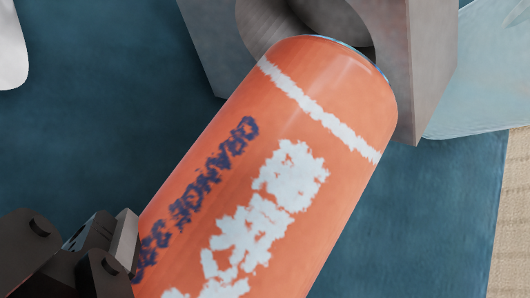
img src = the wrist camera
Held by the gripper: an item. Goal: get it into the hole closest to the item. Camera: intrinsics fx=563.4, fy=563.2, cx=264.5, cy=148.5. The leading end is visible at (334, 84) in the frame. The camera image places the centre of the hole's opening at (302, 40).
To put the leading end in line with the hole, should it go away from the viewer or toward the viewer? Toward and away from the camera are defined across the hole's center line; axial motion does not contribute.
Toward

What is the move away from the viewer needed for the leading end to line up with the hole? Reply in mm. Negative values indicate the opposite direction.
-6.7

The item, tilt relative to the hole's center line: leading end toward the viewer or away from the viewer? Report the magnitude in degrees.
4.5° toward

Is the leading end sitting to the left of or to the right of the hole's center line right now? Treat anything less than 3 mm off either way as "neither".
Right

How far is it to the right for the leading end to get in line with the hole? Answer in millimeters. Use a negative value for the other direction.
-18.7
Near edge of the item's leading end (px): (361, 50)
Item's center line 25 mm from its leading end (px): (302, 134)
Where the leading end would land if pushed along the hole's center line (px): (337, 79)
